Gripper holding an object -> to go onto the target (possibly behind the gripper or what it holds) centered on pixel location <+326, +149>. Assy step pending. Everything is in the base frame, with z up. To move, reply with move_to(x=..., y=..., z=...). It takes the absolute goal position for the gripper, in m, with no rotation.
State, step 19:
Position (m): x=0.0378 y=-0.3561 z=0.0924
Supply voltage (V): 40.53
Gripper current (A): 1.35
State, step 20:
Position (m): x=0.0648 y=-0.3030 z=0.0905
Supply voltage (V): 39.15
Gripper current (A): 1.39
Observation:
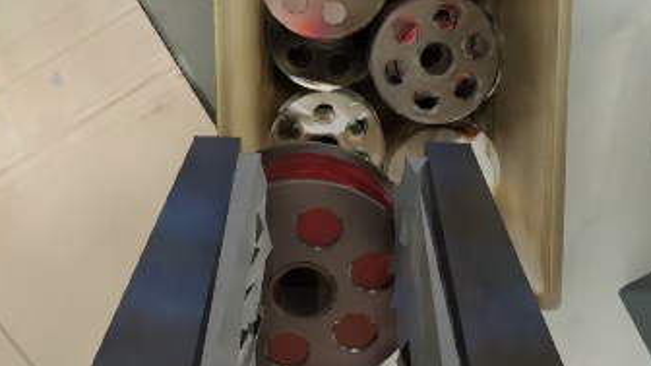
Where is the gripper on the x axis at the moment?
0.0648 m

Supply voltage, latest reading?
39.15 V
